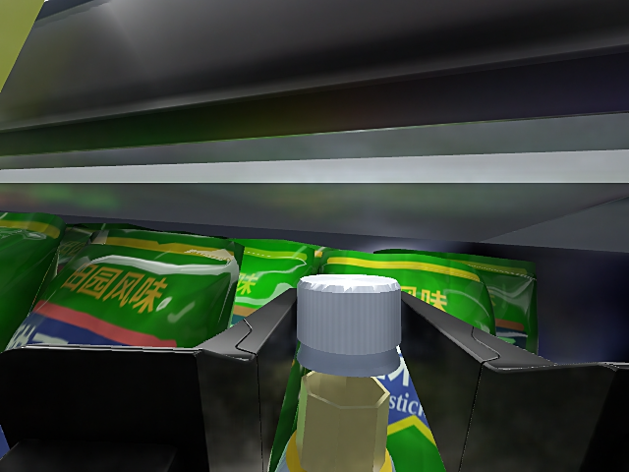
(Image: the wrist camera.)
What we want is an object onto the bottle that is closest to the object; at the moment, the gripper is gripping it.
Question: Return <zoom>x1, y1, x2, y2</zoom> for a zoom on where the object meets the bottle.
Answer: <zoom>240, 250, 450, 460</zoom>
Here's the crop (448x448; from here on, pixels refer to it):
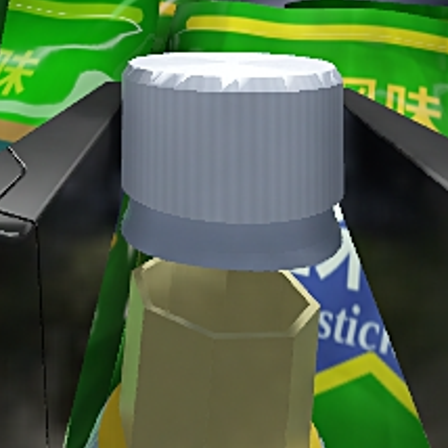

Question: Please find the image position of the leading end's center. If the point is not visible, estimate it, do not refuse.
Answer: (229, 219)

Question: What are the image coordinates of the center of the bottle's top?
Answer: (222, 287)

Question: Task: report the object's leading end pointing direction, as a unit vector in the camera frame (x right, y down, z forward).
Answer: [-0.01, 1.00, -0.04]

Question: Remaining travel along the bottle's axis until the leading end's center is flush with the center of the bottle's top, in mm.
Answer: 11 mm

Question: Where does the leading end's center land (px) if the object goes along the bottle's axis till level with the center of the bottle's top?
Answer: (224, 286)

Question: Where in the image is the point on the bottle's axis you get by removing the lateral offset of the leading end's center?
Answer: (228, 220)

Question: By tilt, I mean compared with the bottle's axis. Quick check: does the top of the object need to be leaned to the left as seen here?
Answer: No.

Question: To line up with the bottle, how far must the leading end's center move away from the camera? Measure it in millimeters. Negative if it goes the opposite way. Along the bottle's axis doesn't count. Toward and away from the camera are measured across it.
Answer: 0

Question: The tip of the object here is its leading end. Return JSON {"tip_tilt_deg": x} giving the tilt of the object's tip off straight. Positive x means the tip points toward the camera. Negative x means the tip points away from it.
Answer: {"tip_tilt_deg": -2.0}

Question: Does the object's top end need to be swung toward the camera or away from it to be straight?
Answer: The top end needs to be swung away from the camera.
